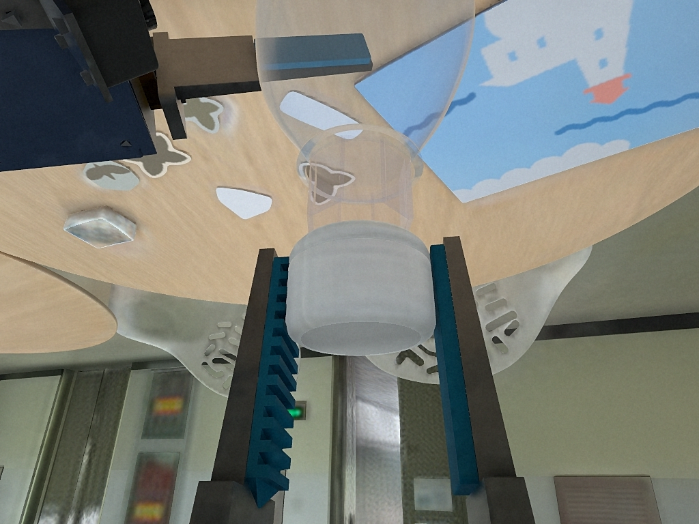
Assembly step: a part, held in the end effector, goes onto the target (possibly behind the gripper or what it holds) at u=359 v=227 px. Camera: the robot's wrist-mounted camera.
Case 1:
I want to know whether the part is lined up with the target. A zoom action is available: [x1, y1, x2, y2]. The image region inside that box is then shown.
[260, 110, 510, 360]
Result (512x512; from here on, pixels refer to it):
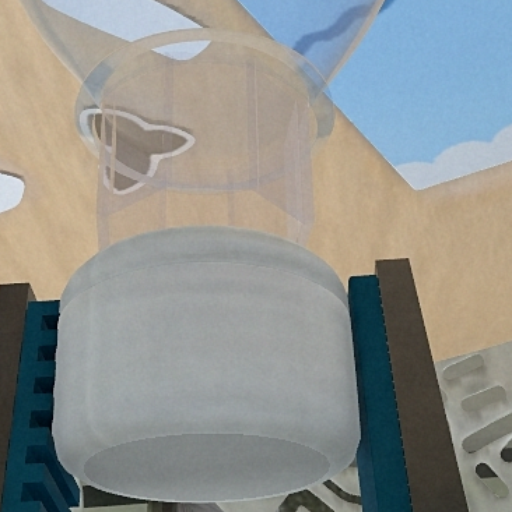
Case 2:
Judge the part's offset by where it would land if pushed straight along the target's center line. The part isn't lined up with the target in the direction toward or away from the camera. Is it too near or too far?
Too near
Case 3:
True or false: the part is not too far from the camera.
True
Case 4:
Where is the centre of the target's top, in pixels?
x=203, y=239
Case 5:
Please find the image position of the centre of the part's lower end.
x=202, y=289
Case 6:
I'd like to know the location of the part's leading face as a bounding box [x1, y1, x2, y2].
[66, 217, 339, 343]
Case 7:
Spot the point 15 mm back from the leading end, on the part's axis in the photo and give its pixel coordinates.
x=205, y=410
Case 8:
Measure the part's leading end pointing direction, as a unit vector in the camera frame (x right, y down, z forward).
[-0.01, -0.90, 0.43]
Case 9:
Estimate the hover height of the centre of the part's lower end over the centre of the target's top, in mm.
8
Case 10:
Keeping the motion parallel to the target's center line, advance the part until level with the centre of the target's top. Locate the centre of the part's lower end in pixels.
x=203, y=231
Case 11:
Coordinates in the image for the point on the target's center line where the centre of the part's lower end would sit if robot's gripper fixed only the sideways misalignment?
x=202, y=296
